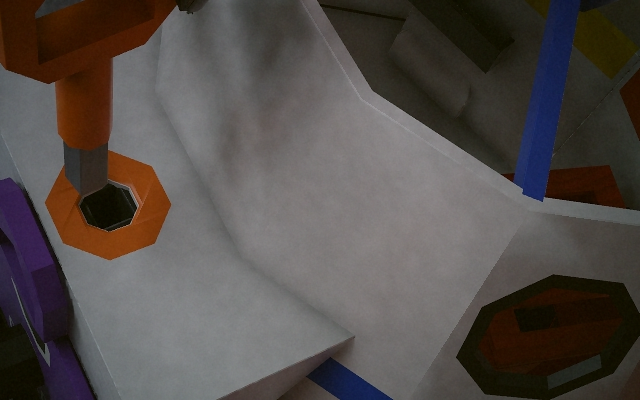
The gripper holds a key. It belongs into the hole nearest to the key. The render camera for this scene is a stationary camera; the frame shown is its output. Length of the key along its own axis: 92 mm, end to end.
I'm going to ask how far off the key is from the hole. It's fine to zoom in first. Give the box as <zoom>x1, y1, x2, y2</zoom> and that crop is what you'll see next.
<zoom>0, 120, 190, 310</zoom>
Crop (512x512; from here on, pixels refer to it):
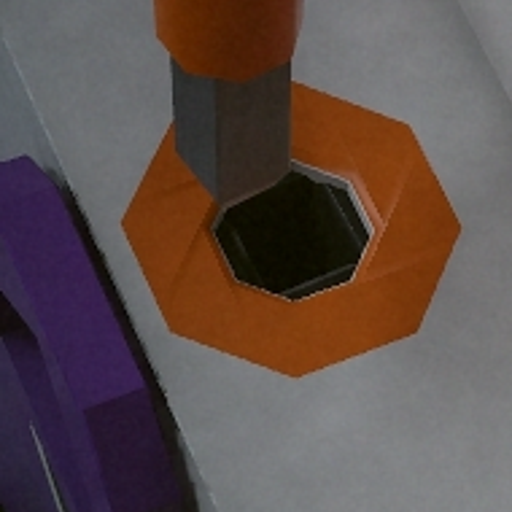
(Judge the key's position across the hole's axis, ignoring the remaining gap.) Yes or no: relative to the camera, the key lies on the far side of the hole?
No
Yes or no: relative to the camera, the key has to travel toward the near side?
No
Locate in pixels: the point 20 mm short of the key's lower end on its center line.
(230, 44)
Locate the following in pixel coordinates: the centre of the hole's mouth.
(293, 225)
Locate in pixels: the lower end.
(233, 178)
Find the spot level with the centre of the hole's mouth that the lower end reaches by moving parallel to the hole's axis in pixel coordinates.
(227, 262)
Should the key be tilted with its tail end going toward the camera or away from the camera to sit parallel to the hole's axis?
Toward
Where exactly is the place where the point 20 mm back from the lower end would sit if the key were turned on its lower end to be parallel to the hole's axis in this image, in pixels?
(240, 73)
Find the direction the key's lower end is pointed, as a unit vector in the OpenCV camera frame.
[-0.18, 0.60, 0.78]
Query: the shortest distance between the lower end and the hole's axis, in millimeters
7.9 mm
